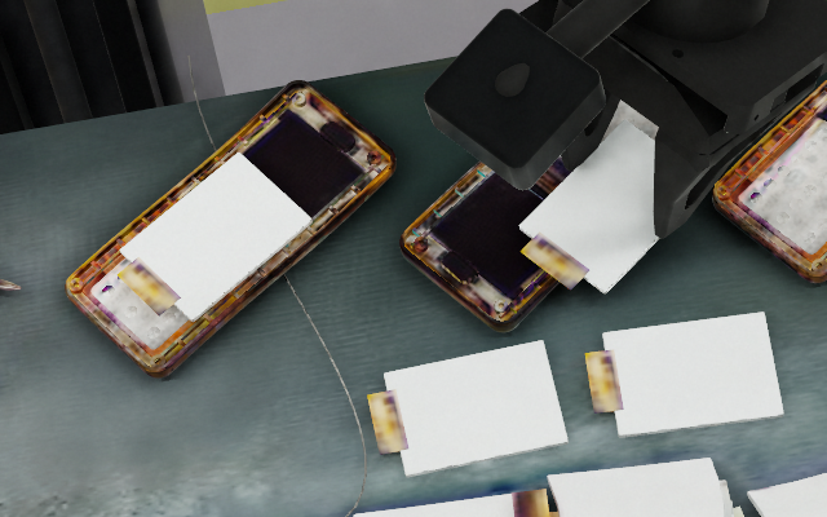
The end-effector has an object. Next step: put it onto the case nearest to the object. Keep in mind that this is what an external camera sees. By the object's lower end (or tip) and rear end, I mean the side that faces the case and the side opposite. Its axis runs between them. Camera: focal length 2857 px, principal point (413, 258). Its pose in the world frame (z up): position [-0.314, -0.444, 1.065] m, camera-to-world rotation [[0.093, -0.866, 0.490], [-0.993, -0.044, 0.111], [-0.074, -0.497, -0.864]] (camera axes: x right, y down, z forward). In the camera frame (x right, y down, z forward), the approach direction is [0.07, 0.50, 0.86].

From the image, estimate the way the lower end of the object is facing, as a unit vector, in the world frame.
[0.04, -0.02, -1.00]
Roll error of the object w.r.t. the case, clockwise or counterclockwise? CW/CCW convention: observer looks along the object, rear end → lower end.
Counterclockwise
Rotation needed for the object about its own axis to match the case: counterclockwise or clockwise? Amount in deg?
Clockwise, 2 deg
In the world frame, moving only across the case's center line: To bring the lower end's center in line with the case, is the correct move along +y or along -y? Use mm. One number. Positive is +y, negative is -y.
19.8
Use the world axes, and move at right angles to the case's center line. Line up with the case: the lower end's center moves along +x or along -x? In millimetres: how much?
+x, 15.5 mm
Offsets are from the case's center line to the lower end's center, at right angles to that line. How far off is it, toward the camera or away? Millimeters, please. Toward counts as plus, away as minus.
+17.4 mm
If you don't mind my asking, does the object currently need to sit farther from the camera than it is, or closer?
farther
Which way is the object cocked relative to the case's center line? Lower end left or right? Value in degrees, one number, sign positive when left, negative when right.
-1
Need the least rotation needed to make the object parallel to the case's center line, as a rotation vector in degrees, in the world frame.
[1, 2, 0]
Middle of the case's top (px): (563, 177)
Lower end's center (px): (615, 207)
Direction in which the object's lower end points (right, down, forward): [0.10, 0.46, 0.88]
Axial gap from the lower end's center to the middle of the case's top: 6.7 mm
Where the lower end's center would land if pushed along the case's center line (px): (615, 216)
